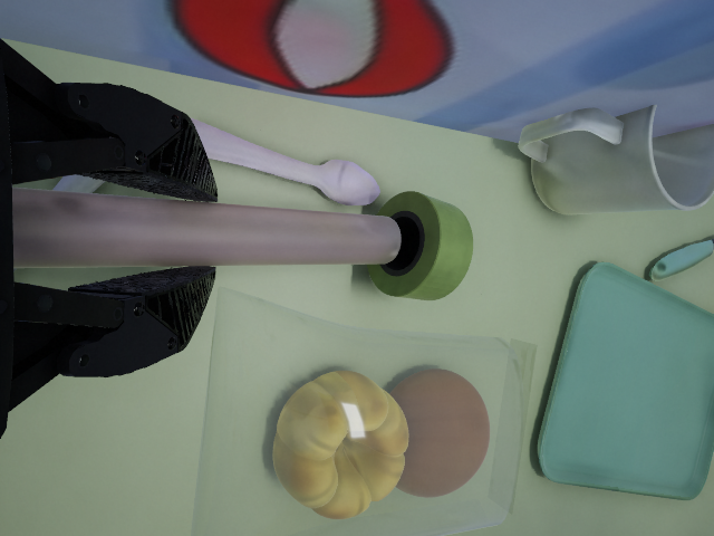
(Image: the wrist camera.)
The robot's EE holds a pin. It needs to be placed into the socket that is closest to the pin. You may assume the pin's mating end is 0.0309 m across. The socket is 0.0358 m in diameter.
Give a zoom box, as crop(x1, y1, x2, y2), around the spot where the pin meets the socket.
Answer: crop(200, 100, 460, 360)
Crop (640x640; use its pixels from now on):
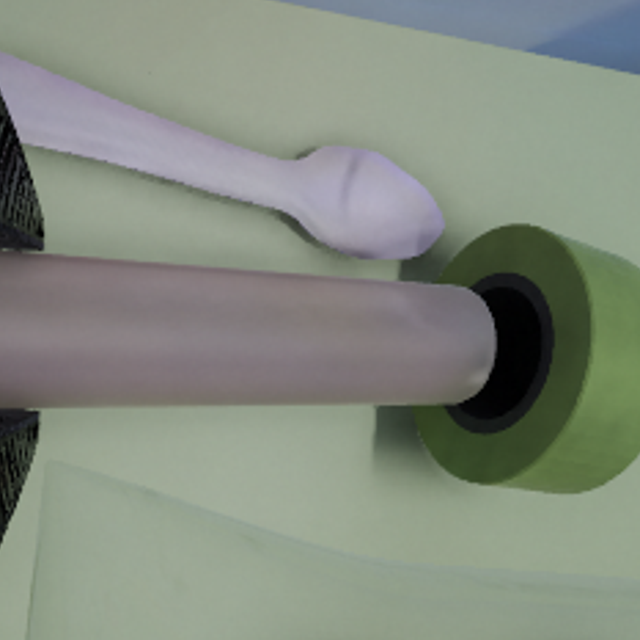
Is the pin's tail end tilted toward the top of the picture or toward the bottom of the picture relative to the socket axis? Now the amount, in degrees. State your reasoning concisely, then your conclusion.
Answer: Leading end at [460, 345]
50 mm back along its center line: [292, 339]
If it were straight, that would be at [298, 306]
The difference has a component of 33.6 px toward the bottom of the picture
At about 4.41 px/mm, that's 33.6 / 4.41 = 7.6 mm
Its tail end leans asin(7.6 / 50) = 9° that way, so its leading end points toward the top of the picture
=> 9° down
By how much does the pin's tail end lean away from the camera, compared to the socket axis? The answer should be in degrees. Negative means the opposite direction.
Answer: 0
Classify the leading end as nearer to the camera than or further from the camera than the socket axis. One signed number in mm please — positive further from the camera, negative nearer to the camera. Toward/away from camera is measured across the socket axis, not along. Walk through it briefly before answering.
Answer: Leading end at [460, 345], socket at [491, 353]
Gap along the axis ≈ 8.4 mm
Pushed straight in, it lands at [484, 351]
Its miss has a component of 7.2 px further from the camera
Scale that way ≈ 2.58 px/mm
Offset = 7.2 / 2.58 = 2.8 mm
=> 2.8
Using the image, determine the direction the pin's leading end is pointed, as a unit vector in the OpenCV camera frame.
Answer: [0.81, -0.01, 0.59]
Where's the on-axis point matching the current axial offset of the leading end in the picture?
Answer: [467, 347]
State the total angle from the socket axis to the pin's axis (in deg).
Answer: 9
